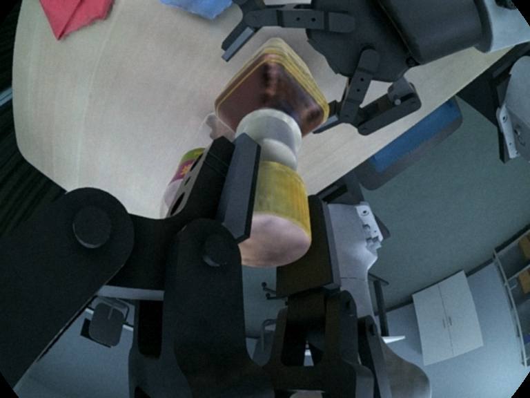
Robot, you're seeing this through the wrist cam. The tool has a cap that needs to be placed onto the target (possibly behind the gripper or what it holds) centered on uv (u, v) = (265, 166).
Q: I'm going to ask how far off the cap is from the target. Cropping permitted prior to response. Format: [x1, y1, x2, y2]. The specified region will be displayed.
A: [180, 80, 360, 260]
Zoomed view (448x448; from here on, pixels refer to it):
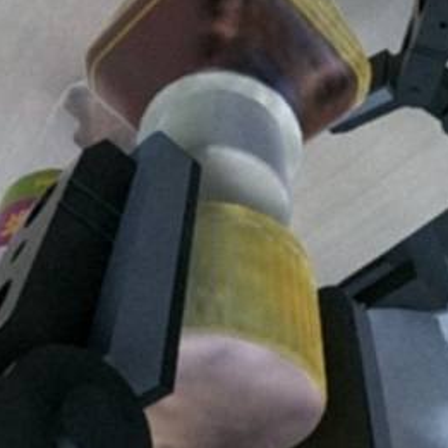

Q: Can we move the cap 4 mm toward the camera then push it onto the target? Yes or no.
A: Yes. It's already straight, so go ahead.
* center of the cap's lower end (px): [207, 287]
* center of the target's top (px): [213, 215]
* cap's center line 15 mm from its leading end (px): [202, 368]
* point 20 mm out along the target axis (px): [205, 306]
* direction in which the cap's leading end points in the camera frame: [0.04, -0.72, 0.70]
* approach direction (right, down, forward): [0.06, -0.72, 0.69]
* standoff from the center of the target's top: 12 mm
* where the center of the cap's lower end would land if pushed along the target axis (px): [212, 234]
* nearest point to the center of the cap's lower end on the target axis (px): [208, 268]
